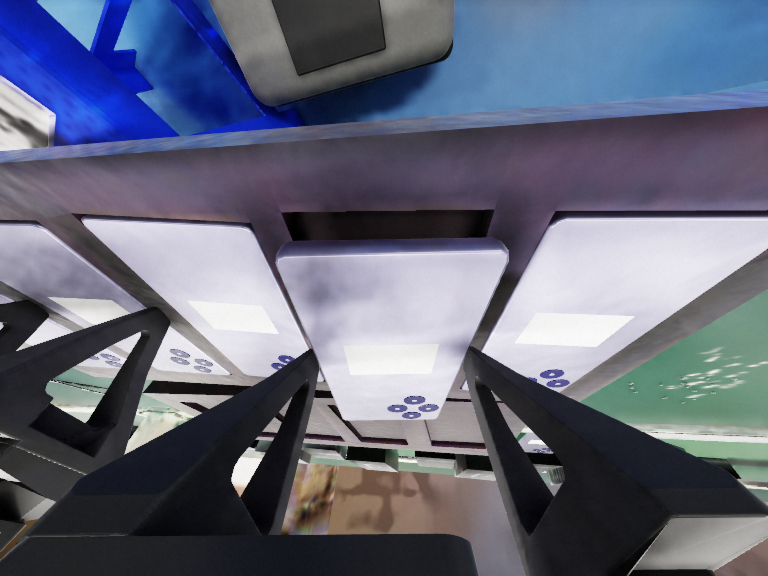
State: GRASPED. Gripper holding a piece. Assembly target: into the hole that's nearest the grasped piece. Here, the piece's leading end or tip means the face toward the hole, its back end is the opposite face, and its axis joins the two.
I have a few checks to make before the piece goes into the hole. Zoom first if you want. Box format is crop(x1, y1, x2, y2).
crop(200, 100, 580, 480)
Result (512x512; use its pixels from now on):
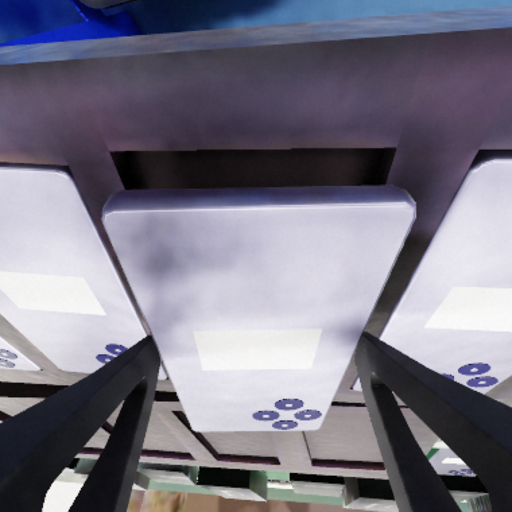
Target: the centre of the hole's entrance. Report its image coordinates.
(257, 315)
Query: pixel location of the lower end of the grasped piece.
(256, 349)
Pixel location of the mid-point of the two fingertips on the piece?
(257, 346)
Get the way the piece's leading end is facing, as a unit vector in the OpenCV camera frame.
[-0.01, -0.69, 0.73]
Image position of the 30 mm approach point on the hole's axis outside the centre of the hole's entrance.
(252, 382)
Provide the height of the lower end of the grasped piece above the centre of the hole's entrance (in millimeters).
15
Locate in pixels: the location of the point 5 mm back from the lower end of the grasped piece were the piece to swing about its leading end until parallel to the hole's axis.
(255, 361)
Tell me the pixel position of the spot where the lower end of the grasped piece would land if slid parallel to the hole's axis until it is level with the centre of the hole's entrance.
(258, 319)
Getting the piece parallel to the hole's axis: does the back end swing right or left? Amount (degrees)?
5° left
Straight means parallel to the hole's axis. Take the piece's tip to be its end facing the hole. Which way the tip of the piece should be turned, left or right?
It should be turned to the right.
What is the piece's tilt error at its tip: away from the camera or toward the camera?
The tip is off by 3° away from the camera.
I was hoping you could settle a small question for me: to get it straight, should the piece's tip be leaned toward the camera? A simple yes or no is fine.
Yes
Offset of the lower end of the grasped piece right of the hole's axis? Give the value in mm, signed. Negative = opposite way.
1
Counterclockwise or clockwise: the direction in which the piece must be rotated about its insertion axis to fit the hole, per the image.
counterclockwise
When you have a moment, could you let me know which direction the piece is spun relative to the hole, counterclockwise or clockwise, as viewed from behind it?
Clockwise
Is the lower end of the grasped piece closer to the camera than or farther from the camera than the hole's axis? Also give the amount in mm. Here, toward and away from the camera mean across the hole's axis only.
3 mm farther
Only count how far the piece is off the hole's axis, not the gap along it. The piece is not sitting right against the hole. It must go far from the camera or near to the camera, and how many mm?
Near to the camera, by 3 mm.
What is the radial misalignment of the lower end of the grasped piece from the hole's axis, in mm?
3
